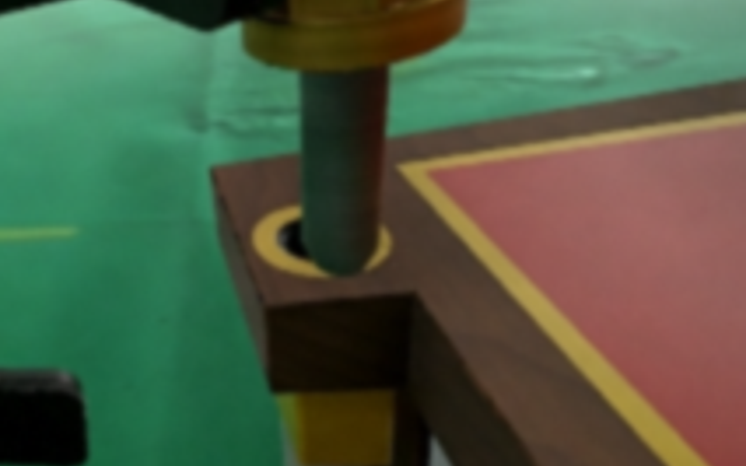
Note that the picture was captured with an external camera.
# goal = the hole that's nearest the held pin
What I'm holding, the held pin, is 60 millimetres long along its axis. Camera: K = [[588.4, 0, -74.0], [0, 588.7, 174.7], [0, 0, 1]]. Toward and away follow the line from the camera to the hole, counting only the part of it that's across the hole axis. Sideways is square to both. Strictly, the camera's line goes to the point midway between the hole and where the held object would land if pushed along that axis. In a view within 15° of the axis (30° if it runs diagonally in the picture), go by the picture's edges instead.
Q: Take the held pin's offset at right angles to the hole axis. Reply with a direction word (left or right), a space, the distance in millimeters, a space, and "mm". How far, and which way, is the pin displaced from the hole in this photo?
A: right 1.8 mm
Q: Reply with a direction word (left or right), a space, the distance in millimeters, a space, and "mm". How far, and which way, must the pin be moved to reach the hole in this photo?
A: left 1.8 mm
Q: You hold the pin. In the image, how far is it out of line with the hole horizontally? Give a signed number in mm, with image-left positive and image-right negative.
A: -1.8 mm
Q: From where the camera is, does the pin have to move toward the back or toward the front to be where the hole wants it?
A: back
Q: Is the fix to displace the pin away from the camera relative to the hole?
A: Yes
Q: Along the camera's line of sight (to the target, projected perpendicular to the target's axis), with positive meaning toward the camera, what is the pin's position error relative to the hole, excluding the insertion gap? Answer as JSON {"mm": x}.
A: {"mm": 9.7}
